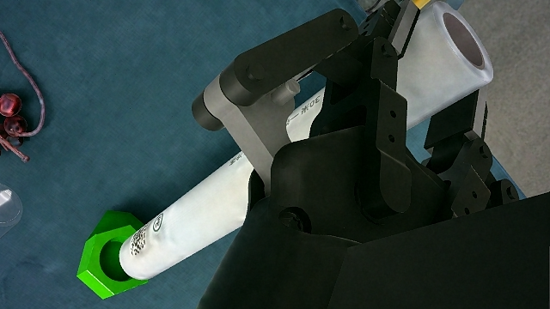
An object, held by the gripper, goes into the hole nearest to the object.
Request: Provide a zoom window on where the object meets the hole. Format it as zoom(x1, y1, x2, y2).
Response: zoom(70, 139, 240, 309)
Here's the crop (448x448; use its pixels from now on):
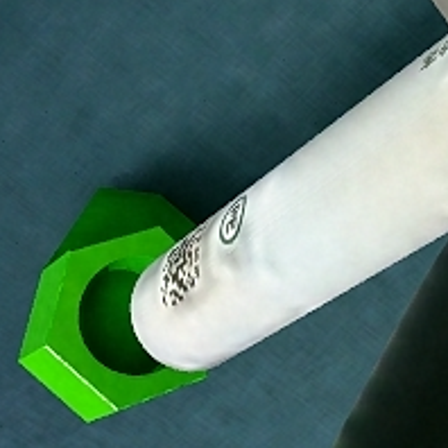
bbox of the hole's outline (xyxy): [78, 255, 197, 375]

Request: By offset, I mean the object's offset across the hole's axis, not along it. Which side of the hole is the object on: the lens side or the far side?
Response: the far side

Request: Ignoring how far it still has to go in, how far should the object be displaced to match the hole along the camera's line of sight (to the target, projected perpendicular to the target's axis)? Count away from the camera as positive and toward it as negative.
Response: -2 mm

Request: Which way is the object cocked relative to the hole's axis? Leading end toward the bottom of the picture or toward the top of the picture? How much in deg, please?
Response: down, 4 degrees

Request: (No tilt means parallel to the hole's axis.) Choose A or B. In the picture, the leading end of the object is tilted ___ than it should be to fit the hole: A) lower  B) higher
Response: A
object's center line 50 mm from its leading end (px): (262, 262)
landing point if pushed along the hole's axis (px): (153, 328)

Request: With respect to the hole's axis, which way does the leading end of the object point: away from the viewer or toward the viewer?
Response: toward
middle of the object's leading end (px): (189, 311)
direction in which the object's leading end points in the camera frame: [-0.62, 0.43, 0.66]
